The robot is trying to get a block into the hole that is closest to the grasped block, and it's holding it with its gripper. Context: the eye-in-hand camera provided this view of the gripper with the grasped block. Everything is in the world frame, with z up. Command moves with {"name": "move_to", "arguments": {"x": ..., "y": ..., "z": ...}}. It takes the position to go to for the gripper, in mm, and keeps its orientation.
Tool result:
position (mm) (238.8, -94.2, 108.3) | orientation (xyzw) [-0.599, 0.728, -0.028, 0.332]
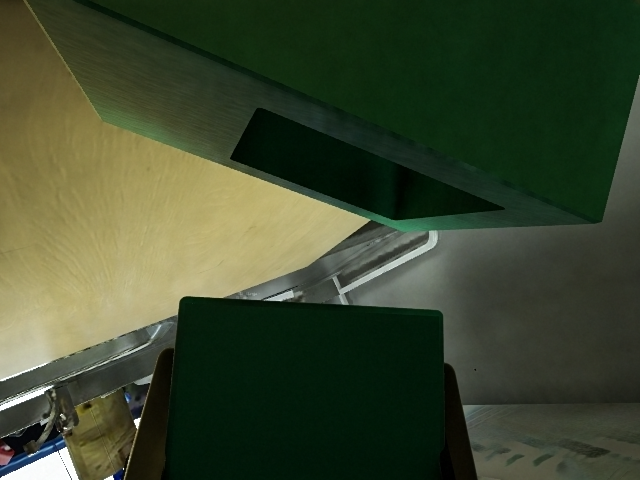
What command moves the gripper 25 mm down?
{"name": "move_to", "arguments": {"x": 238.8, "y": -94.2, "z": 83.3}}
